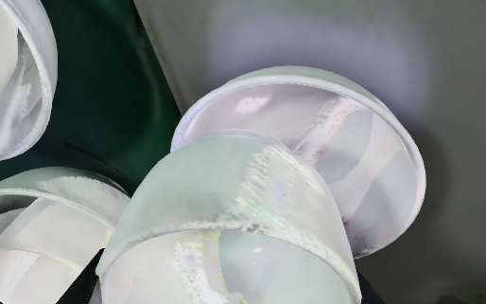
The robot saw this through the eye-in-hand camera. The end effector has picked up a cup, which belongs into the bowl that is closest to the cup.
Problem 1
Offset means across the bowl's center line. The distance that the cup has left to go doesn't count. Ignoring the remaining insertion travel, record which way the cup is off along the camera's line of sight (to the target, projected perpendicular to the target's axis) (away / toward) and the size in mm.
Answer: Toward, 3.3 mm
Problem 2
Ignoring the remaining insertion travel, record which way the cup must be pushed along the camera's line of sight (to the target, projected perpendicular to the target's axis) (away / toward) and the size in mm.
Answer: Away, 3.3 mm
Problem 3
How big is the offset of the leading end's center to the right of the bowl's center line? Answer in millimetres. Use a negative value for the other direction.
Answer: -17.8
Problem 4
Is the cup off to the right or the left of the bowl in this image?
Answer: The left
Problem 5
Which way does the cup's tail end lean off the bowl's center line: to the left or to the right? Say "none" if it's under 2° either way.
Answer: right
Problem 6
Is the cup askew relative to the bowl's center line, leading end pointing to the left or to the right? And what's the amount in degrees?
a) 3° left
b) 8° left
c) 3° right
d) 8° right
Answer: b
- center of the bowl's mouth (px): (292,183)
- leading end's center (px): (240,175)
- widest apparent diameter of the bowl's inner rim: 244 px
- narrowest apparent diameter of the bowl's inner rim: 172 px
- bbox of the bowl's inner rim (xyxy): [176, 83, 416, 260]
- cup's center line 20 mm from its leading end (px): (235,222)
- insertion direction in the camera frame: [0.19, -0.60, 0.77]
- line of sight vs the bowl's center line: 45°
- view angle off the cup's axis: 45°
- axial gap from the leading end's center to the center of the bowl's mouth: 5.7 mm
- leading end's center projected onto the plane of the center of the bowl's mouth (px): (244,164)
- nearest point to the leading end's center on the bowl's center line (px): (290,195)
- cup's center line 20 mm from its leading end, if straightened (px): (226,221)
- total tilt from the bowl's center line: 8°
